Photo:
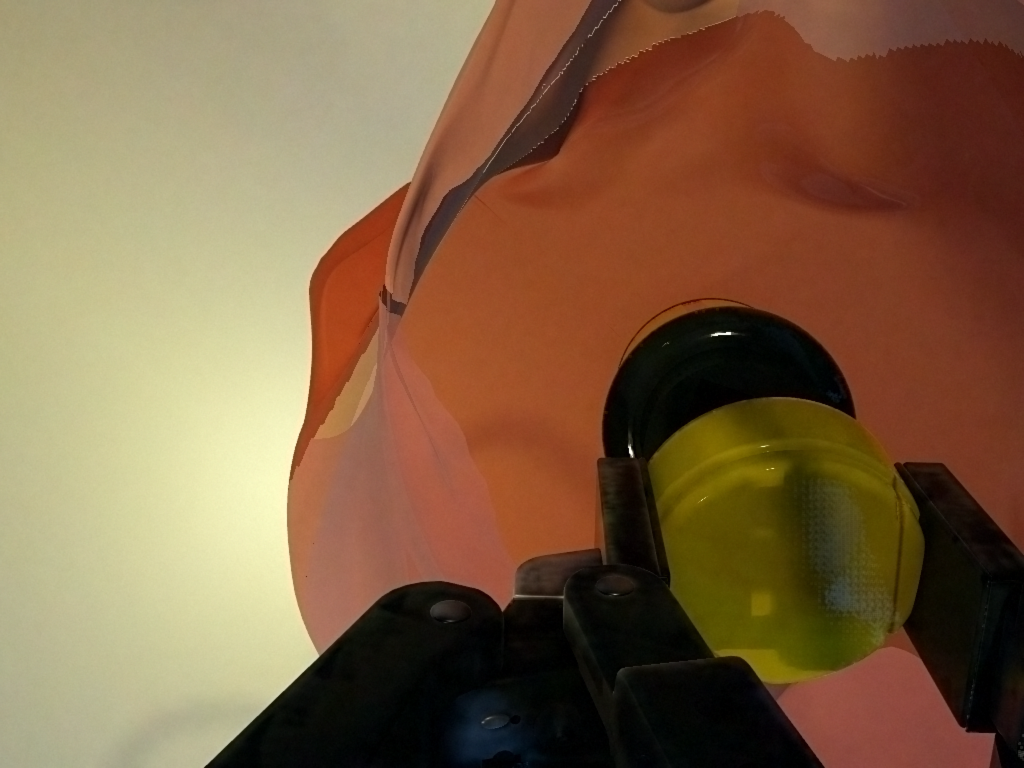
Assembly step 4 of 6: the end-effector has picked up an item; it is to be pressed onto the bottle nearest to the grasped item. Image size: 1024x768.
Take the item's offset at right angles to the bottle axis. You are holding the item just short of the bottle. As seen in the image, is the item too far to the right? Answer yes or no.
Yes

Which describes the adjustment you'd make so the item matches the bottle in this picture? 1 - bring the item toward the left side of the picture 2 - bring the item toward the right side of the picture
1

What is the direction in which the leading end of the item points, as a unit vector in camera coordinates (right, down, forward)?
[0.02, -0.48, 0.88]

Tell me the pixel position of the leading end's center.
(763, 510)

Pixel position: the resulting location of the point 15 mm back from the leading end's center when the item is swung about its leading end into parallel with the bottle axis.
(773, 534)

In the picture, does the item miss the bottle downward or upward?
It misses downward in the picture.

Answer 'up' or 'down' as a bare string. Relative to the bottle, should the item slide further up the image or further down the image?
up

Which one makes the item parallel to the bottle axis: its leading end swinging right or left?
Right

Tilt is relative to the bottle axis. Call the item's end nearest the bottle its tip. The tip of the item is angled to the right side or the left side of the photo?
It is angled to the left side.

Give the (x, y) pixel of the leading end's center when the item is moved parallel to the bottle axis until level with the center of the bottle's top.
(749, 480)

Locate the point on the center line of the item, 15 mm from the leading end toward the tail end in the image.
(782, 573)

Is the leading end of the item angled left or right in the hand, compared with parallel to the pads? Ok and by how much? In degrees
Left, 1°

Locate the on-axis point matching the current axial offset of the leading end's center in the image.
(749, 481)

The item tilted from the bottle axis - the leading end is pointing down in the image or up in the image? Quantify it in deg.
Up, 23°

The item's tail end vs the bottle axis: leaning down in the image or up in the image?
Down

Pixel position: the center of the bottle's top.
(737, 454)

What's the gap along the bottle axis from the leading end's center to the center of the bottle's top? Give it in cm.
Unclear when looking along the axis: roughly 2.30 to 4.30 cm. A side view would help.
